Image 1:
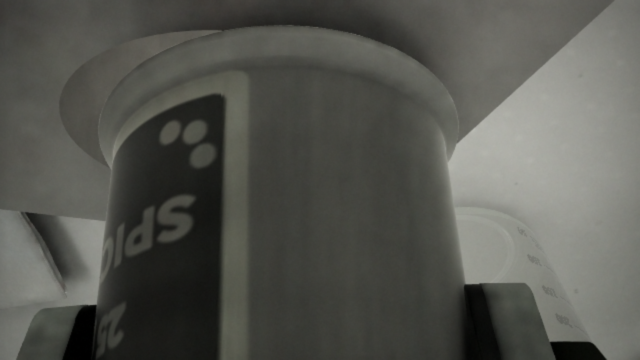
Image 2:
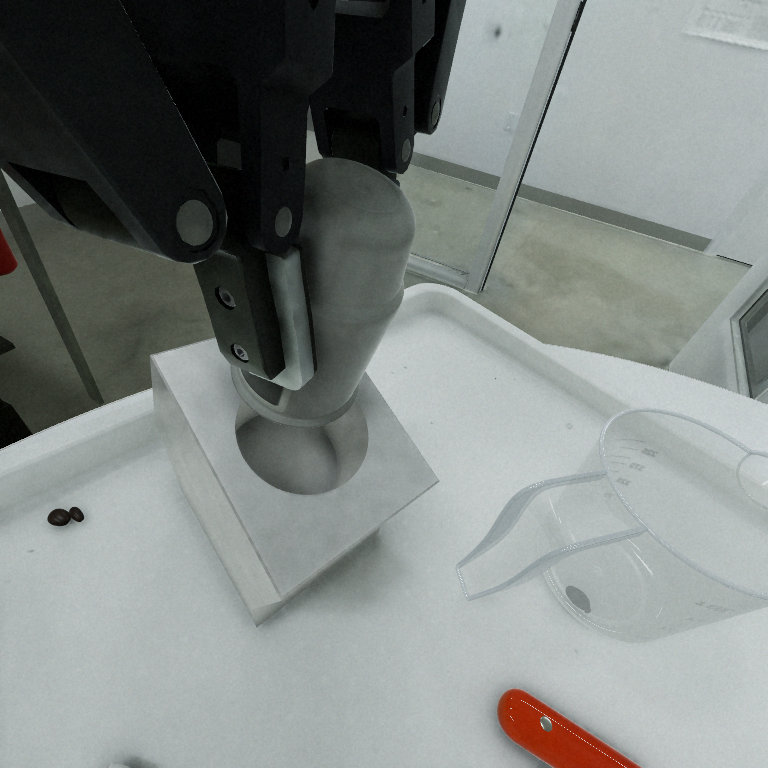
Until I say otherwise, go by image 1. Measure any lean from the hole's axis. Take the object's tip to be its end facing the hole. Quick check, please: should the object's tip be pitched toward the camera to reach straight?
Yes

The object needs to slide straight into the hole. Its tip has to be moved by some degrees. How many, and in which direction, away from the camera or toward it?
4.6 degrees, toward the camera.

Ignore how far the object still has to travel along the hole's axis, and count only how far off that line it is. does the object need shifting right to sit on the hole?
no

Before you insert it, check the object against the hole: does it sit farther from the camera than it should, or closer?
Closer

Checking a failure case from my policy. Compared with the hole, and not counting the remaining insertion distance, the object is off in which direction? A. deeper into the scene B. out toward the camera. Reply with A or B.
B

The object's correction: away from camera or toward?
Away from the camera.
